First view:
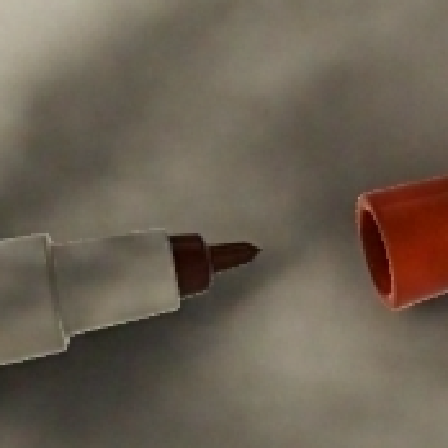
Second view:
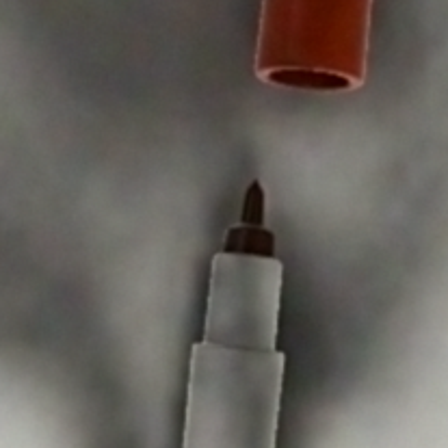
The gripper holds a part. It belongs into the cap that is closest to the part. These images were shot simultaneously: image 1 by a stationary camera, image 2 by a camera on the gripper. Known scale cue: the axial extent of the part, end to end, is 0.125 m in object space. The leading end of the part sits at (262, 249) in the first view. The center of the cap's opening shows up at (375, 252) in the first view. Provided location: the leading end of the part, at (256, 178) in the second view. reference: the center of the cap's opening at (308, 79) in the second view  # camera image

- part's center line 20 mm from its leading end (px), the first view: (109, 280)
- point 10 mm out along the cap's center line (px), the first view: (304, 272)
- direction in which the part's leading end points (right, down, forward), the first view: [0.92, -0.16, 0.36]
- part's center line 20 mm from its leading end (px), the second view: (242, 310)
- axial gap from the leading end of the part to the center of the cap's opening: 14 mm
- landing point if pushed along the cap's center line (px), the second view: (265, 77)
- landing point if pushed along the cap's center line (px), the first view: (359, 223)
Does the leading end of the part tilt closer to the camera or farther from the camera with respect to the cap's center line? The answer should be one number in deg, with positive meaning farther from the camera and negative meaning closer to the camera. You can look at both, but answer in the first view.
4
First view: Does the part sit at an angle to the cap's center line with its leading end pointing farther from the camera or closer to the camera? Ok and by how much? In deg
4° farther
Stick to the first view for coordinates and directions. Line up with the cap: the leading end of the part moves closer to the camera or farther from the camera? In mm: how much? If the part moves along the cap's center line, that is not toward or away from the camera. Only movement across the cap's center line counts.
5 mm closer
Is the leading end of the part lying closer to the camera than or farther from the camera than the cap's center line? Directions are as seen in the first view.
farther
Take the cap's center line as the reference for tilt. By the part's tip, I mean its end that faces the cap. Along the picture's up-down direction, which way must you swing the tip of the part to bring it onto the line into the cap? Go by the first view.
Upward
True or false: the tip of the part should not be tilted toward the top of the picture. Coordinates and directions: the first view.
False
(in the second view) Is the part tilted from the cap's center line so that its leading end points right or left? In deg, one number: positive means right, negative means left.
1
